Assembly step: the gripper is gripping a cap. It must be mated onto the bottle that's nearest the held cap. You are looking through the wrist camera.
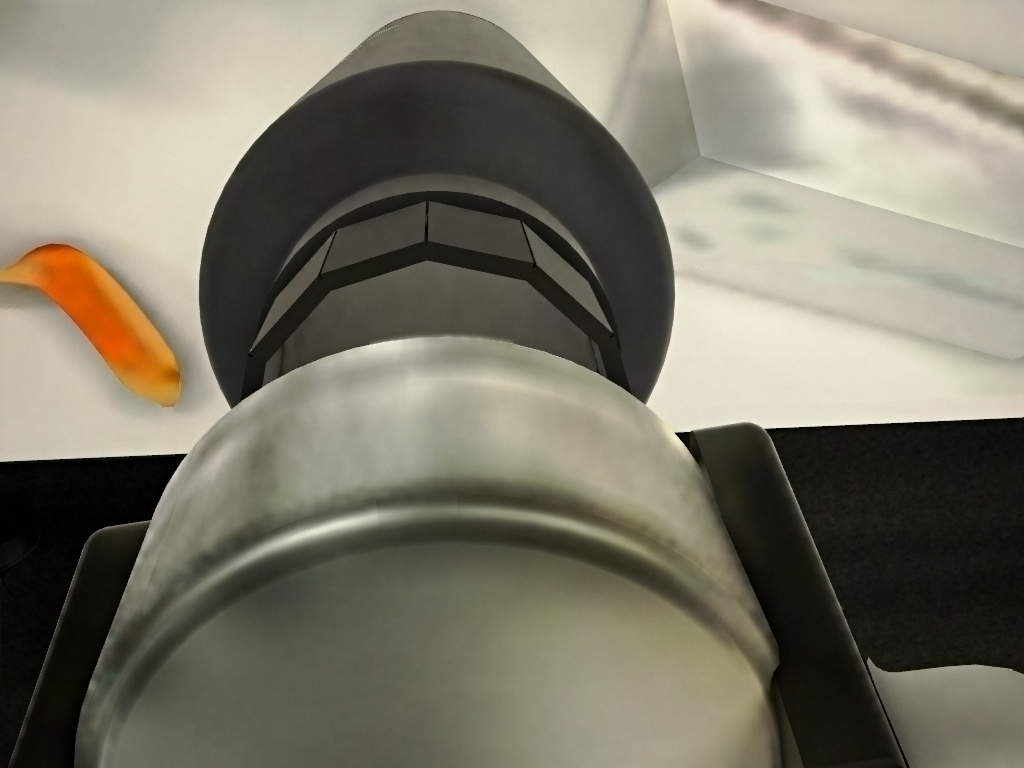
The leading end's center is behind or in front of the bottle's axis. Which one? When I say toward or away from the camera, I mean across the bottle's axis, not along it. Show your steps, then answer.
Leading end at (440, 601), bottle at (438, 443)
Gap along the axis ≈ 28.1 mm
Pushed straight on, it lands at (442, 469)
Its miss has a component of 25.8 px away from the viewer
Scale that way ≈ 8.53 px/mm
Offset = 25.8 / 8.53 = 3.0 mm
Final answer: behind

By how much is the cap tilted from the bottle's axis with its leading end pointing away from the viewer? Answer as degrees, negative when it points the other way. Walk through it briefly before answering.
If it were straight, the cap would be seen about 30° from end-on
It's seen about 36° from end-on
Its rear end leans 36 - 30 = 6° away from the viewer, so its leading end points toward the viewer
Final answer: -6

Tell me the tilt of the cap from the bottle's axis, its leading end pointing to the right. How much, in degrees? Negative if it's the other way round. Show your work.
Leading end at (440, 601)
10 mm back along its center line: (443, 678)
If it were straight, that would be at (439, 666)
The difference has a component of 3.8 px to the right
At about 12.81 px/mm, that's 3.8 / 12.81 = 0.3 mm
Its rear end leans asin(0.3 / 10) = 2° that way, so its leading end points to the left
Final answer: -2
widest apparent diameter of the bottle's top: 406 px
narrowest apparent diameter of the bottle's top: 369 px
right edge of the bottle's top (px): (640, 446)
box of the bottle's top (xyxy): [234, 246, 639, 618]
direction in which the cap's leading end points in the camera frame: [-0.08, -0.44, 0.90]
